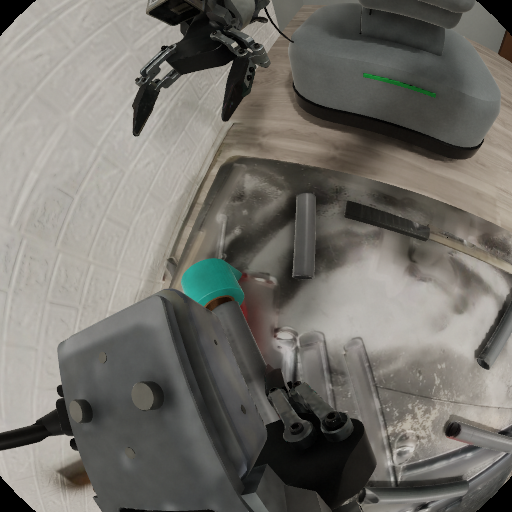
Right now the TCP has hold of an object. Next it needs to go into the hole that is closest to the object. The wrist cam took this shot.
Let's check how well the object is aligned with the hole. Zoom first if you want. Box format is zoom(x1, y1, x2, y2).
zoom(150, 240, 290, 380)
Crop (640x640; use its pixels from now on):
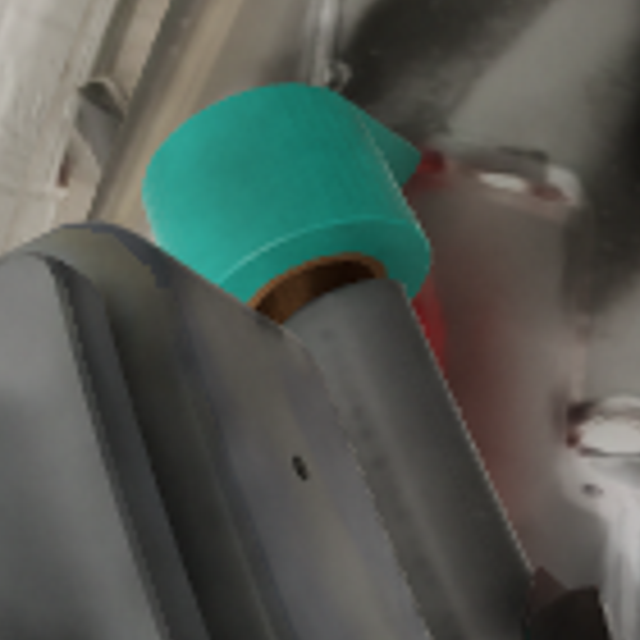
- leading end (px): (343, 310)
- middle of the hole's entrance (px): (314, 302)
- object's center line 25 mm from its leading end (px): (393, 431)
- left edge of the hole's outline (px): (253, 330)
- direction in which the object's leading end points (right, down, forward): [-0.40, -0.79, 0.47]
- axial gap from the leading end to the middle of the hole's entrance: 4.1 mm
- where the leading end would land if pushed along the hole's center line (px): (335, 293)
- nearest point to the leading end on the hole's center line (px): (322, 320)

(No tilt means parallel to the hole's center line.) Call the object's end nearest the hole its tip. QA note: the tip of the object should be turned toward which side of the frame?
Left

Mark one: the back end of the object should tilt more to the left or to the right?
right

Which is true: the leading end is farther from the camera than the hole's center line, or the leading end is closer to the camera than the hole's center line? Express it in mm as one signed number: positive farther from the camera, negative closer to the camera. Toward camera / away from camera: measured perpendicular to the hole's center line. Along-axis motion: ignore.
-0.2

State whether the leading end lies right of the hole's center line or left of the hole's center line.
right

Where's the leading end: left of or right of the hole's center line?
right

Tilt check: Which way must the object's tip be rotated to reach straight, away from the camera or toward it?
The tip must be rotated 8.7° away from the camera.

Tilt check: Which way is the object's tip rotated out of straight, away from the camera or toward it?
The tip is rotated 8.7° toward the camera.
